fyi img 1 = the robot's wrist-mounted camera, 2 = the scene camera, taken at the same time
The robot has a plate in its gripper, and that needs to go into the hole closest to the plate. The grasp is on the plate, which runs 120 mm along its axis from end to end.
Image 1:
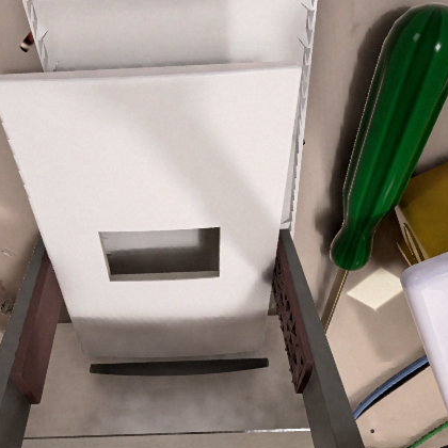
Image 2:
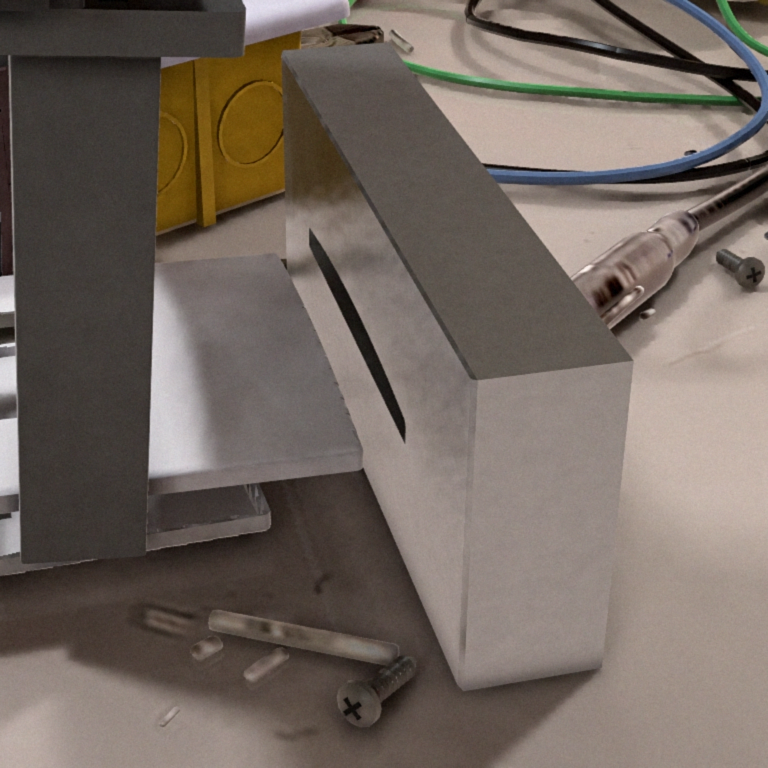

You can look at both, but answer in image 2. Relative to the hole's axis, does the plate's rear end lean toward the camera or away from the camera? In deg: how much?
toward, 0.4 degrees
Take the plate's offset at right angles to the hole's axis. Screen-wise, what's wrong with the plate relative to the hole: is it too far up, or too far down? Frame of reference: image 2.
It's too far down on the screen.
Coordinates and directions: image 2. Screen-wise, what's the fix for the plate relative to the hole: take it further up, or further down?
Take it further up on the screen.
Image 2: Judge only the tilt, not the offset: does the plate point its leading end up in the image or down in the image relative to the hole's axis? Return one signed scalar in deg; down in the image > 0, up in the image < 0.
0.9
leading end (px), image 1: (172, 351)
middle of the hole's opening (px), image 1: (178, 368)
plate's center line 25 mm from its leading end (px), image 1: (169, 315)
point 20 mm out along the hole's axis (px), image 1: (176, 340)
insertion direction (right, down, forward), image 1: [0.04, 0.74, 0.67]
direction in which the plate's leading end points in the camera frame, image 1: [0.04, 0.73, 0.68]
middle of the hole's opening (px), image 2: (352, 317)
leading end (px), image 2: (316, 343)
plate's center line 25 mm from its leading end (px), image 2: (188, 356)
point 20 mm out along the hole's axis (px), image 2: (251, 329)
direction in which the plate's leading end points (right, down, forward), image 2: [0.97, -0.10, 0.22]
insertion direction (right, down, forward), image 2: [0.97, -0.12, 0.22]
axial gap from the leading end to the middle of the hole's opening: 7.6 mm
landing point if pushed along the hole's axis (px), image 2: (354, 338)
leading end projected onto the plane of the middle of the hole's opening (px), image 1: (173, 361)
